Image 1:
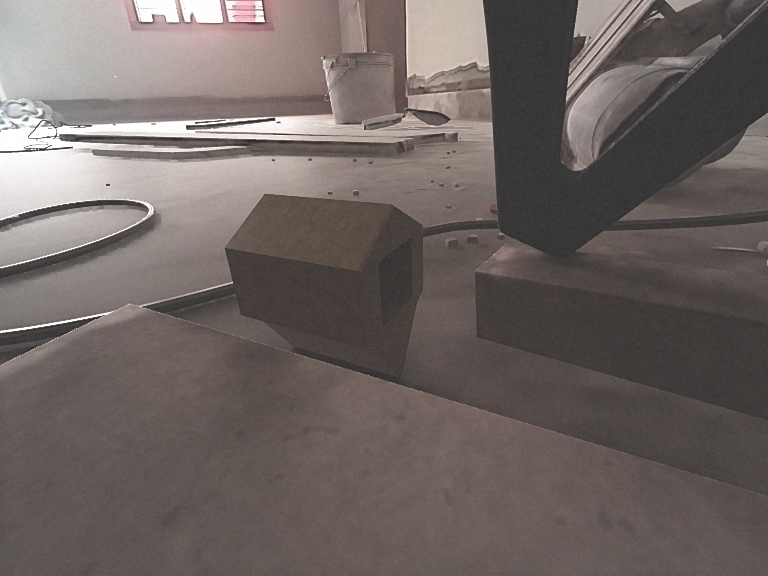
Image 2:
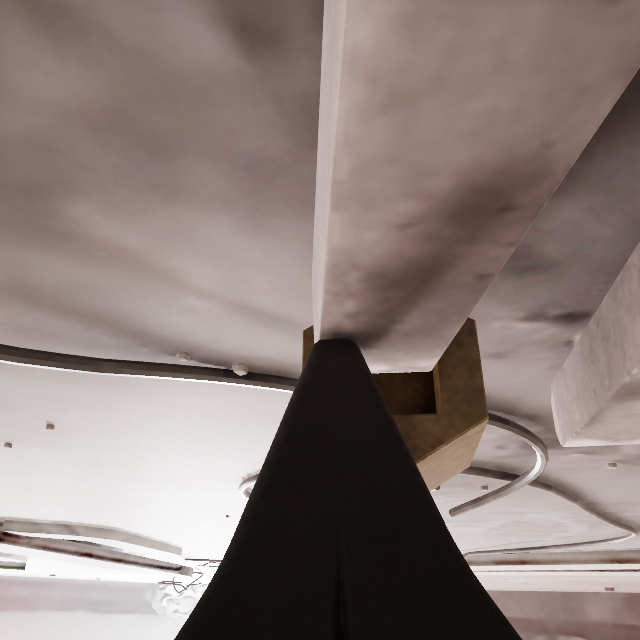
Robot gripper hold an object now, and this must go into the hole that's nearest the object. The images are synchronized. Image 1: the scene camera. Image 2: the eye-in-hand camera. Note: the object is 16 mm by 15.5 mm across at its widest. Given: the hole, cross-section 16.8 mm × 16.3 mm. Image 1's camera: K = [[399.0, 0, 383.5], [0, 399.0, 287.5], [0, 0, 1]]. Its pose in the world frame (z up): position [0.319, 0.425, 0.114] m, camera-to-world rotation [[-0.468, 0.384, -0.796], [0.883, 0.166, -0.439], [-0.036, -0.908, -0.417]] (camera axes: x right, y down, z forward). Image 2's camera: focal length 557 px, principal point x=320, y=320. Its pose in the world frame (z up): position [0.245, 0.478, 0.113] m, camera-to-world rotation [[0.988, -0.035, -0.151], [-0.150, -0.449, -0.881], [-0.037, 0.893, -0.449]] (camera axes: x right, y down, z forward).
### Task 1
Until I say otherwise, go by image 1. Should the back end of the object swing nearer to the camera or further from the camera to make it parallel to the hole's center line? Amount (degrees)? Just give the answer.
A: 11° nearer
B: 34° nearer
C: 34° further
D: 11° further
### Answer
D
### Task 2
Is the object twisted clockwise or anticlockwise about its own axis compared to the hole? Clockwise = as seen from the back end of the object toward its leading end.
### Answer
anticlockwise
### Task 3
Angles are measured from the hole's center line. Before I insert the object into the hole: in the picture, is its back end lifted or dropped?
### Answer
Dropped
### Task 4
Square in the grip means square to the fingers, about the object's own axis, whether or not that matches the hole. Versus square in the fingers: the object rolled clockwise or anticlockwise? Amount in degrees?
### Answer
0°
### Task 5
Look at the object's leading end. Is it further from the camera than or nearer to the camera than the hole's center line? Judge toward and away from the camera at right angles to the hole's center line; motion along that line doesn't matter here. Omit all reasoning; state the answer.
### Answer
further
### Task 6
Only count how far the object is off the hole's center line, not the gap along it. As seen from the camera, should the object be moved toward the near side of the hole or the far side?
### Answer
near
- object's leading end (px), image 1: x=490, y=288
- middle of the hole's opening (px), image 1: x=397, y=281
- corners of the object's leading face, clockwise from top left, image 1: x=472, y=270, x=506, y=242, x=505, y=303, x=474, y=337
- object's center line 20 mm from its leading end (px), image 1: x=592, y=309
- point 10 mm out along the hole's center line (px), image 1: x=437, y=288
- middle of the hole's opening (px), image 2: x=389, y=370
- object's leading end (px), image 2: x=369, y=322
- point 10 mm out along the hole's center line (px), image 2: x=387, y=347
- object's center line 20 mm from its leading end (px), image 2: x=390, y=250
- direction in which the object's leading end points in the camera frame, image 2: [-0.04, 0.40, 0.92]
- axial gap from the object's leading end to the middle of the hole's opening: 21.4 mm
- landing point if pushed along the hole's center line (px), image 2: x=378, y=376
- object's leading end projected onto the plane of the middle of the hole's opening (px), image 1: x=401, y=273
